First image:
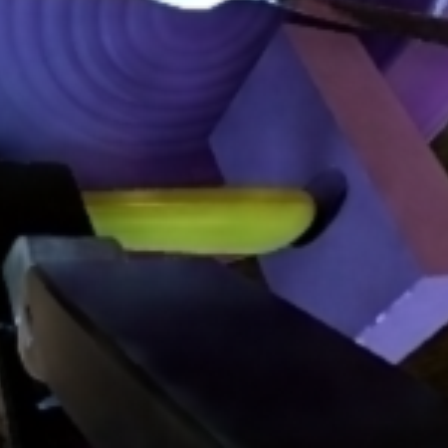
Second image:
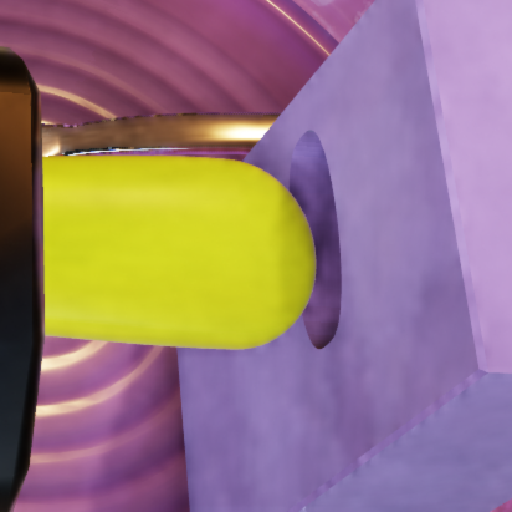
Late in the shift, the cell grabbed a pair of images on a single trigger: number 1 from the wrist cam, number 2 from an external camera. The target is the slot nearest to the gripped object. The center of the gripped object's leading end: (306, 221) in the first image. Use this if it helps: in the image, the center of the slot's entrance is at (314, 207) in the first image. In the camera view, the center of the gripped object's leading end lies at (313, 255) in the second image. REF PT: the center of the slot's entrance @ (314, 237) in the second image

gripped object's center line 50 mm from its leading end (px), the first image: (124, 219)
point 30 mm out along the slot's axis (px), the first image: (213, 207)
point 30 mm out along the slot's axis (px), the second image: (73, 220)
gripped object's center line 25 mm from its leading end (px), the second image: (109, 245)
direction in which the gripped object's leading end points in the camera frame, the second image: [0.91, 0.10, 0.41]
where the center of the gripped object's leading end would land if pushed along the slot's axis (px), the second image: (323, 255)
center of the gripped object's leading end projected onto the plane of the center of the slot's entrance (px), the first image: (311, 221)
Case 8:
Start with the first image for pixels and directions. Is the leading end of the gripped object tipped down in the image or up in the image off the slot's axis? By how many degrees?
down, 1°
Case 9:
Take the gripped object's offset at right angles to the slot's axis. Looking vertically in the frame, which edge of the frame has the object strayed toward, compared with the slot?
The bottom edge
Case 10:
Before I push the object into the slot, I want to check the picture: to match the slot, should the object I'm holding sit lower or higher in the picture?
higher
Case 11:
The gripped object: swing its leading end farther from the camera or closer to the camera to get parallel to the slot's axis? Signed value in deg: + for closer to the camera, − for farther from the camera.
-1
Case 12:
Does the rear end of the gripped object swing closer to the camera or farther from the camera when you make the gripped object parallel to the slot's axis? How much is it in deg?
closer, 1°
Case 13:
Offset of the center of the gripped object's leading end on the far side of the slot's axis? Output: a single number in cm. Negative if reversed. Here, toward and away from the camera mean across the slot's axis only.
0.2
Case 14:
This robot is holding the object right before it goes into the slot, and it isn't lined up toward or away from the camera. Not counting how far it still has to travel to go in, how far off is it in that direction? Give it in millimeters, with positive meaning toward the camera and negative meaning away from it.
-2 mm
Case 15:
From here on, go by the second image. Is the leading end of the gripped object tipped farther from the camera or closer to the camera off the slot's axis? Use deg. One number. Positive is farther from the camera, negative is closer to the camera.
-1
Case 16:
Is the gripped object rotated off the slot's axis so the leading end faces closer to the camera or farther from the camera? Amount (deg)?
closer, 1°
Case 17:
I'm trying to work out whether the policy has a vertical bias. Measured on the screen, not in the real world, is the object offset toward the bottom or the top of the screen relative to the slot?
Bottom
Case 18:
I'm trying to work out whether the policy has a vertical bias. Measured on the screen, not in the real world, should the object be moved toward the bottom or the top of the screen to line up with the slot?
Top
